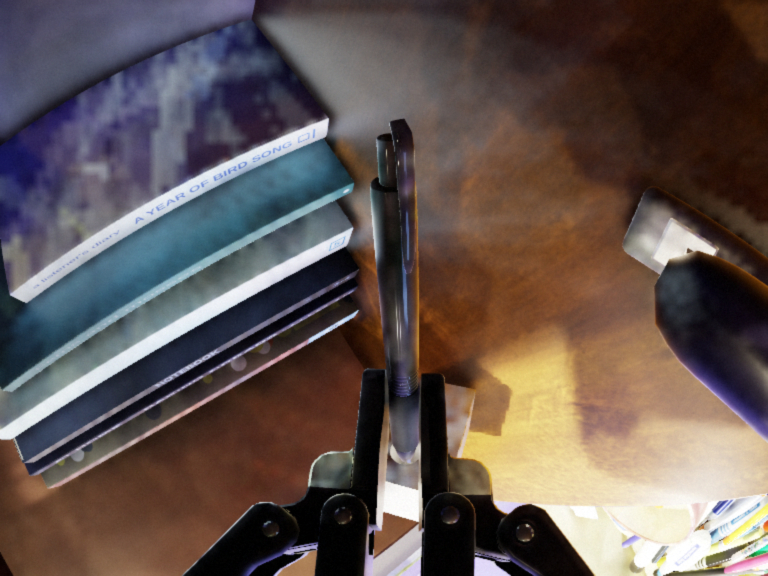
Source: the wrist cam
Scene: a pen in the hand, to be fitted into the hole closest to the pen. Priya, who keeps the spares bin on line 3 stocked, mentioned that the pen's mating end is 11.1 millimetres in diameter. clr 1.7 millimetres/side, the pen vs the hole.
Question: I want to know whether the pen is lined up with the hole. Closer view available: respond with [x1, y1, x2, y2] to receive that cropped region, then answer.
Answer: [350, 390, 470, 510]
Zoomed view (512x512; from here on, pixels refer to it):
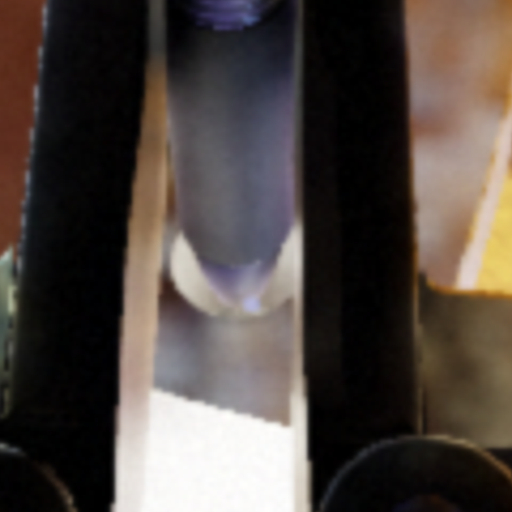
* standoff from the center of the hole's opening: 1 mm
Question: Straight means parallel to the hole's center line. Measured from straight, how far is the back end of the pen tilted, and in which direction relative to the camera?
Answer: 5°, toward the camera
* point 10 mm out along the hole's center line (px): [236, 212]
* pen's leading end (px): [239, 308]
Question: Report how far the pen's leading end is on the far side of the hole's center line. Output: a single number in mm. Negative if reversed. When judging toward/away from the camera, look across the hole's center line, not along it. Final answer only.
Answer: -6
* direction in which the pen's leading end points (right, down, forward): [0.06, 0.77, 0.64]
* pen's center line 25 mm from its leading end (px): [235, 199]
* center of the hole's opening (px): [238, 261]
